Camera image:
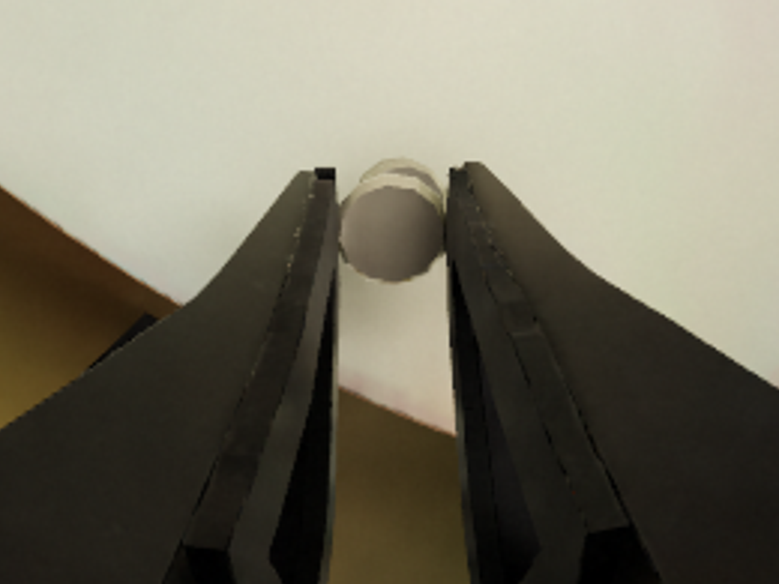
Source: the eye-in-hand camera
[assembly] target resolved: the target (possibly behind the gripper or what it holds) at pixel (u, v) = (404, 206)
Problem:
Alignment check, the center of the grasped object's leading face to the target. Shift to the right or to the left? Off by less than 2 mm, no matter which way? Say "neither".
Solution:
right

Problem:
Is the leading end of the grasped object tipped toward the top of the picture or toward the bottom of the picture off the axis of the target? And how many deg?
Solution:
Unclear from this view: probably between 15 degrees up and 13 degrees down. A closer look or another angle would help.
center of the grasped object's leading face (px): (391, 226)
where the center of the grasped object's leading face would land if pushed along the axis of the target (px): (381, 208)
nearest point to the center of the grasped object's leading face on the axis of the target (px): (418, 224)
